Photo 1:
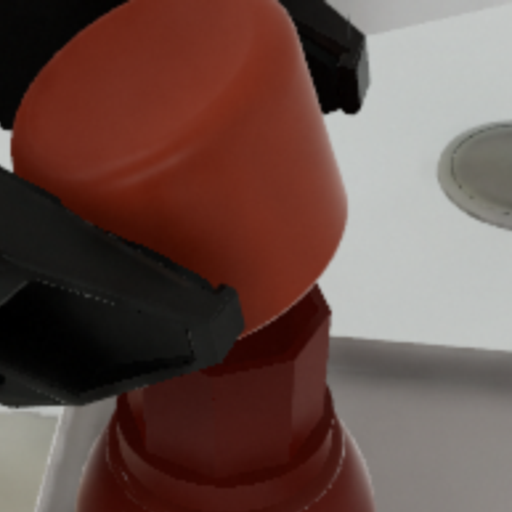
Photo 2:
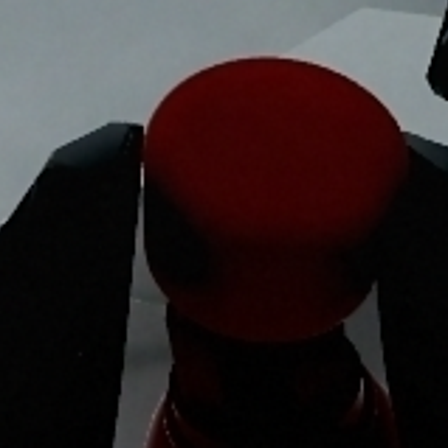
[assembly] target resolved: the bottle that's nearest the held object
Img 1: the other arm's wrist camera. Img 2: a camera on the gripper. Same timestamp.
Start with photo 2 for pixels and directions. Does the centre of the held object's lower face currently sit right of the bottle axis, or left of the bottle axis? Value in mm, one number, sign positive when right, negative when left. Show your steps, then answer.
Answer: Lower end at (260, 242), bottle at (253, 289)
Gap along the axis ≈ 7.7 mm
Pushed straight on, it lands at (266, 288)
Its miss has a component of 13.1 px right
Scale that way ≈ 7.38 px/mm
Offset = 13.1 / 7.38 = 1.8 mm
Answer: 1.8
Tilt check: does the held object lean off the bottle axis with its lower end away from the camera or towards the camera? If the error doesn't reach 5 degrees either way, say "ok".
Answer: Away
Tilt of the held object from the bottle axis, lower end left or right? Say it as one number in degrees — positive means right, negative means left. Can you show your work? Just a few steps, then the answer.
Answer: Lower end at (260, 242)
20 mm back along its center line: (278, 135)
If it were straight, that would be at (243, 105)
The difference has a component of 29.5 px right
At about 8.73 px/mm, that's 29.5 / 8.73 = 3.4 mm
Its top leans asin(3.4 / 20) = 10° that way, so its lower end points left
Answer: -10
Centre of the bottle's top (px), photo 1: (225, 304)
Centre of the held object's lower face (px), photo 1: (216, 251)
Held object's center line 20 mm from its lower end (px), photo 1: (139, 75)
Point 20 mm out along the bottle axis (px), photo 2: (235, 163)
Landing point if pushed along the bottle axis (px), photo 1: (217, 312)
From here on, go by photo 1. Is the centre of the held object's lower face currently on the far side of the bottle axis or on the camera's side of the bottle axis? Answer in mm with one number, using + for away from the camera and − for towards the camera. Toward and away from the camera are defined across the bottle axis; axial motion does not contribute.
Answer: -1.5
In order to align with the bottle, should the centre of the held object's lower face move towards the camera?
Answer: No
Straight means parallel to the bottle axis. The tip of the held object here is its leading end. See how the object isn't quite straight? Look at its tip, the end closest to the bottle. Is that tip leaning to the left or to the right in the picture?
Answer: Right
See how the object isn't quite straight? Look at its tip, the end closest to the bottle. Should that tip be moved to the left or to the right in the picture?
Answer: Left
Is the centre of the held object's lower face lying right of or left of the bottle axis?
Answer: Left
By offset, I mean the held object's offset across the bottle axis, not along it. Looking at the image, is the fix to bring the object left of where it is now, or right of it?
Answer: The fix is to bring it right.
